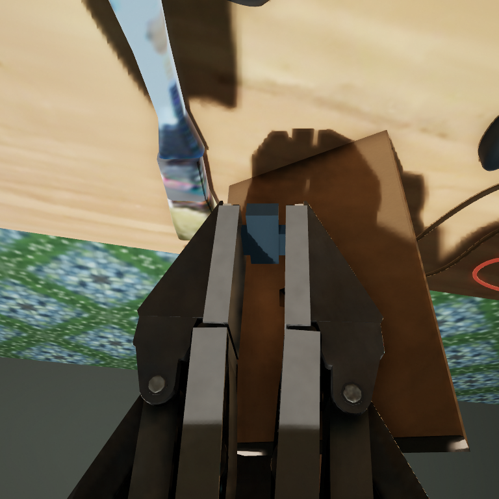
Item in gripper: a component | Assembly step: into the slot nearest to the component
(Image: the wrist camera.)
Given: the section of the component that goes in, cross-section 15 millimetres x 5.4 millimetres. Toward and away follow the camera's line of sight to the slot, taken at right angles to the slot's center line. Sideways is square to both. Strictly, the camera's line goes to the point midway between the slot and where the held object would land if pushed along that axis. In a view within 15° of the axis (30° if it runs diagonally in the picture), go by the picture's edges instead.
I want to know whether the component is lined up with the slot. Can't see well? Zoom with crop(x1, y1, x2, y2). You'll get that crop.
crop(160, 160, 340, 340)
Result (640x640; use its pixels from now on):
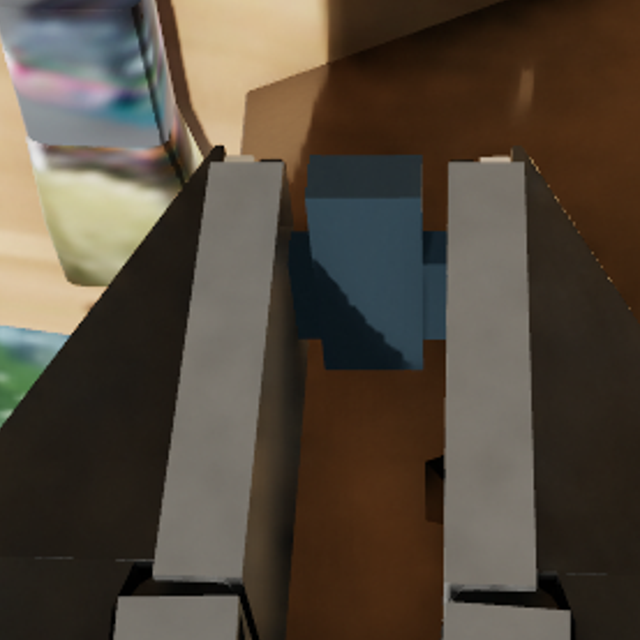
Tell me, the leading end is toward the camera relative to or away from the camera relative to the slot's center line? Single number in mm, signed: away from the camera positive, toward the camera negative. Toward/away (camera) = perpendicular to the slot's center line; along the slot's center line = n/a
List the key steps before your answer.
Leading end at [374, 347], slot at [506, 478]
Gap along the axis ≈ 28.3 mm
Pushed straight in, it lands at [491, 478]
Its miss has a component of 10.2 px away from the camera
Scale that way ≈ 7.82 px/mm
Offset = 10.2 / 7.82 = 1.3 mm
Answer: +1.3
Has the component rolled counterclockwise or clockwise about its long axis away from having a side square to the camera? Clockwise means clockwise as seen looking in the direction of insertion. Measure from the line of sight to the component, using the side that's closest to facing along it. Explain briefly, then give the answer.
Across its leading end, its midline runs from [326, 347] to [423, 347]
Square to the camera, that would run from [326, 350] to [423, 344]
So it's rolled about 4° clockwise
Answer: Clockwise
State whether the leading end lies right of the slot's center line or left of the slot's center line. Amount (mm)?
Left, 1.2 mm
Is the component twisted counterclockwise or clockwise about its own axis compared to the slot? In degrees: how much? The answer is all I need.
0 degrees
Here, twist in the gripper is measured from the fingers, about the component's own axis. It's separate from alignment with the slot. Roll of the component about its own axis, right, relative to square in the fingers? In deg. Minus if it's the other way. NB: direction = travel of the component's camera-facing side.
+1
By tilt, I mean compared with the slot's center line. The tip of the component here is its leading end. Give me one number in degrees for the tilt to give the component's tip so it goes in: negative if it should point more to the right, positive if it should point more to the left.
-21°
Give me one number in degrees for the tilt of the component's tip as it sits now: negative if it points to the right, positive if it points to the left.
+21°
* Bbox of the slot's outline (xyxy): [425, 428, 593, 527]
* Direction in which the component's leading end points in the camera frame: [0.07, 0.59, 0.80]
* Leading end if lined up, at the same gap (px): [391, 346]
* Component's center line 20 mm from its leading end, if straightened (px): [266, 225]
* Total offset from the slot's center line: 1.8 mm
